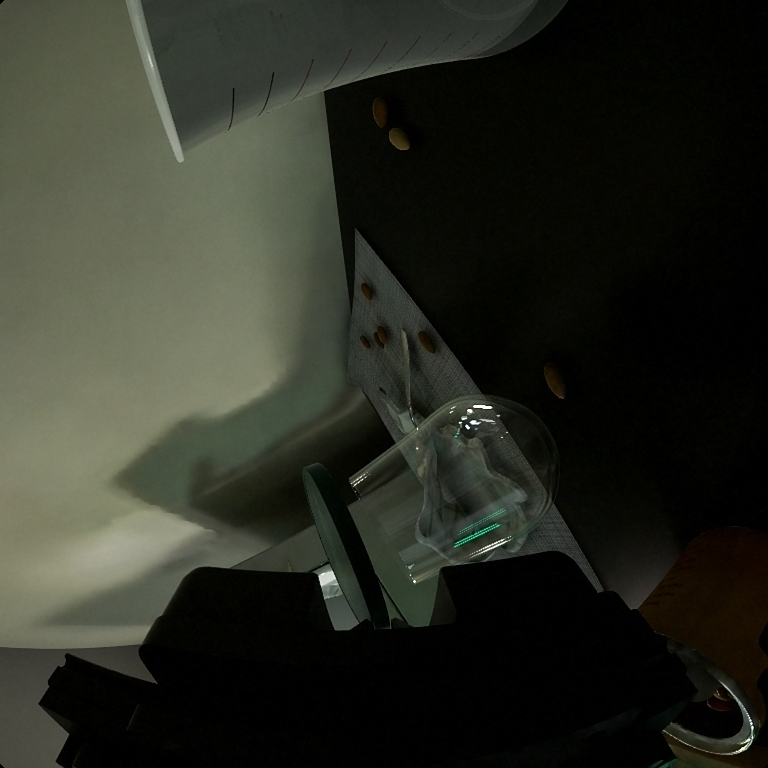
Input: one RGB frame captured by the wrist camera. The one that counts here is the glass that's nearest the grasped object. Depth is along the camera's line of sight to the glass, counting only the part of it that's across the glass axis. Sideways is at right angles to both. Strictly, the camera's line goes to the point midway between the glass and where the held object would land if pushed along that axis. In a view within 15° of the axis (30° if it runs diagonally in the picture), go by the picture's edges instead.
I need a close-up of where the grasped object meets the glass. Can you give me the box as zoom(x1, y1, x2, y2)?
zoom(270, 380, 580, 690)
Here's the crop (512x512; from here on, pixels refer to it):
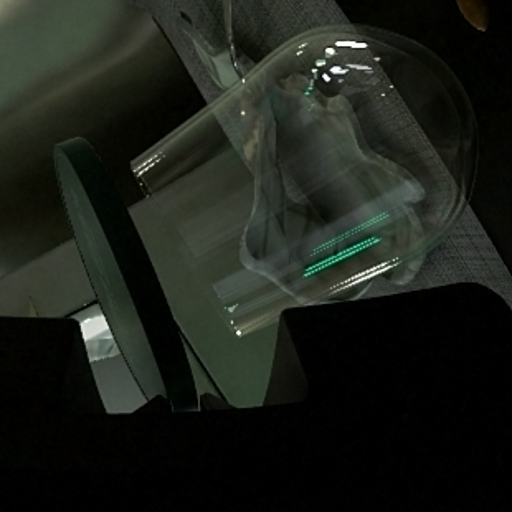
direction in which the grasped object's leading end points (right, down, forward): [0.90, -0.25, 0.37]
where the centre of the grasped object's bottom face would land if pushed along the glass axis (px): [186, 248]
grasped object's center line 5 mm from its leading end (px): [112, 287]
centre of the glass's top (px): [182, 251]
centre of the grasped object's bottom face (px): [129, 281]

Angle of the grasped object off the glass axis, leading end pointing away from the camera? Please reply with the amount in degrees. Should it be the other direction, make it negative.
10.9

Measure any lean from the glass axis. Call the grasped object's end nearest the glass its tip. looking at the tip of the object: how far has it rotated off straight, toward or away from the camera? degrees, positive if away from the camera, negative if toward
+10.9°
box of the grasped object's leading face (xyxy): [75, 136, 199, 419]

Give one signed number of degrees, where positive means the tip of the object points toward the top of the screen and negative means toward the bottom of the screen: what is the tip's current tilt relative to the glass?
-8.6

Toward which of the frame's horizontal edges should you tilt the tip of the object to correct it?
Toward the top edge
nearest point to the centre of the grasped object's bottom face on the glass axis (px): [133, 279]
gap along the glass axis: 18.6 mm
